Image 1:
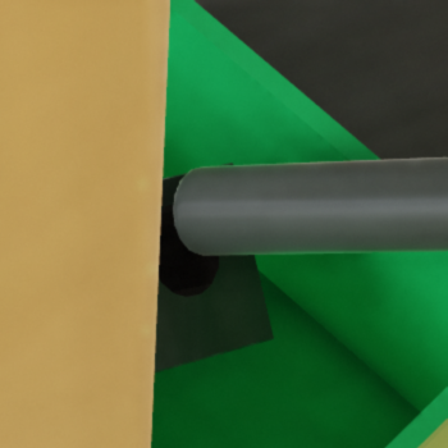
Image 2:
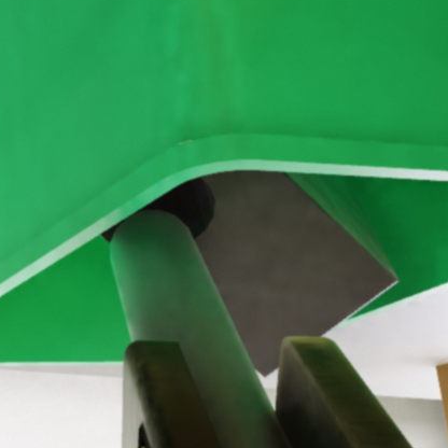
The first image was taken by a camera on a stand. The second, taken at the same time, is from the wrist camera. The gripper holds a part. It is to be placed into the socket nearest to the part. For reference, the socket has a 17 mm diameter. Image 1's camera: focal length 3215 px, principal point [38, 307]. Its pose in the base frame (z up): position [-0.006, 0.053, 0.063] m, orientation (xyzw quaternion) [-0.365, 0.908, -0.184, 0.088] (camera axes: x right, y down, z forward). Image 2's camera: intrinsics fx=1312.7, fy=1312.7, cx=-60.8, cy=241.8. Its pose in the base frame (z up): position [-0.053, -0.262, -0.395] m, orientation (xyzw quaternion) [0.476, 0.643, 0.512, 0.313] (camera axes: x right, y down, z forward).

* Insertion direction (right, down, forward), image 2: [0.02, -0.52, 0.85]
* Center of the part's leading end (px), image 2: [150, 247]
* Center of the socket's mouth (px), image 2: [169, 208]
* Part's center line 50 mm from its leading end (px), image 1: [433, 204]
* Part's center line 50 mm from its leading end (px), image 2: [187, 349]
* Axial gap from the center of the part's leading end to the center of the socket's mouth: 0.58 cm
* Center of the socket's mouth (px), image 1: [184, 249]
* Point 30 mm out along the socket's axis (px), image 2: [191, 295]
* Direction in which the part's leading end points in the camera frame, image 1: [-0.78, 0.00, 0.63]
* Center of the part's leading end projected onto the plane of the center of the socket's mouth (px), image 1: [173, 216]
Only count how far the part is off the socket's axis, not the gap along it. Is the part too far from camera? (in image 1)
No
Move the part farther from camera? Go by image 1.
Yes
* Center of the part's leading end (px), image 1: [195, 211]
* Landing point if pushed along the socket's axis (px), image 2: [147, 231]
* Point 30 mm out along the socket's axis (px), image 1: [299, 225]
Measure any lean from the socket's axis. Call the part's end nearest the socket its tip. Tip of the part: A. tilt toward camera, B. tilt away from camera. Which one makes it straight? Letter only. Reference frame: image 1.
B
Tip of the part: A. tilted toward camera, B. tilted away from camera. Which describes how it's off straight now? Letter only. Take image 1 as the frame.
A
